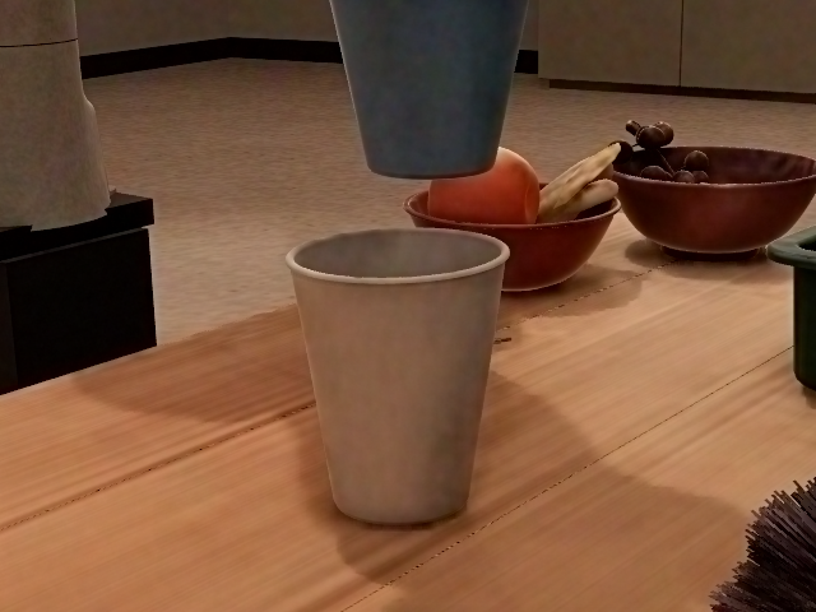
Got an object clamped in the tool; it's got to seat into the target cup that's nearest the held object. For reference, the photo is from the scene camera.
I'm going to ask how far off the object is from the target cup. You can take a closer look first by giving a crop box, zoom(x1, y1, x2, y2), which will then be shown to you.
zoom(150, 0, 620, 470)
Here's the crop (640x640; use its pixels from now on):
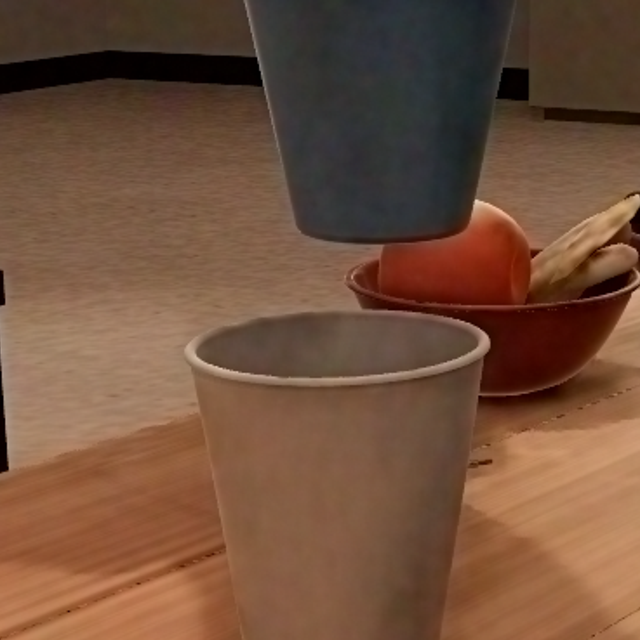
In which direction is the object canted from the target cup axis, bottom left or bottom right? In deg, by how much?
0°
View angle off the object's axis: 80°
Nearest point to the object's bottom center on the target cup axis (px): [335, 231]
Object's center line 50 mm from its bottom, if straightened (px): [380, 62]
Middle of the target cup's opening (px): [337, 342]
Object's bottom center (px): [382, 231]
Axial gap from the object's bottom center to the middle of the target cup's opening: 34.4 mm
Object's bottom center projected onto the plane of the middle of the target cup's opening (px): [384, 342]
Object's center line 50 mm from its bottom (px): [380, 61]
